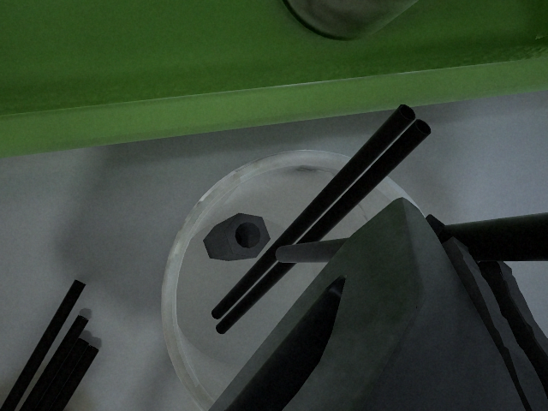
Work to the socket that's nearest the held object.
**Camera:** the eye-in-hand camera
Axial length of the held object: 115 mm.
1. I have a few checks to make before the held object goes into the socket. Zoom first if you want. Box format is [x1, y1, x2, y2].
[190, 200, 310, 320]
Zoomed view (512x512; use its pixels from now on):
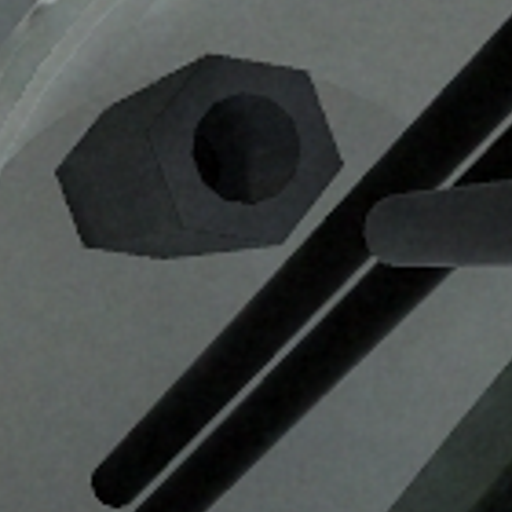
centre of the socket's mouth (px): (246, 148)
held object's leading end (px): (398, 230)
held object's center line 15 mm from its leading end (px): (467, 226)
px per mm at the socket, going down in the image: 14.8
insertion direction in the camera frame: [-0.25, 0.12, 0.96]
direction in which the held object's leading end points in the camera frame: [-0.23, 0.10, 0.97]

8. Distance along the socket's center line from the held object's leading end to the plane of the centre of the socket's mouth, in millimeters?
Can't tell exactly from nearly end-on: roughly 7 to 24 mm. A look from the side would help.
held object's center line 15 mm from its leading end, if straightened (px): (473, 221)
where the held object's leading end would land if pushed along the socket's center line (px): (315, 240)

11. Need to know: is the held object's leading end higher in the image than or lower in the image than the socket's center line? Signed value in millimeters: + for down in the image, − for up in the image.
6.2

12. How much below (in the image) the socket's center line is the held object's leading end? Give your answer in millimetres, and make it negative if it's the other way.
6.2

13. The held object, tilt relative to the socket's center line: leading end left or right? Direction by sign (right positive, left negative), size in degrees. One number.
1
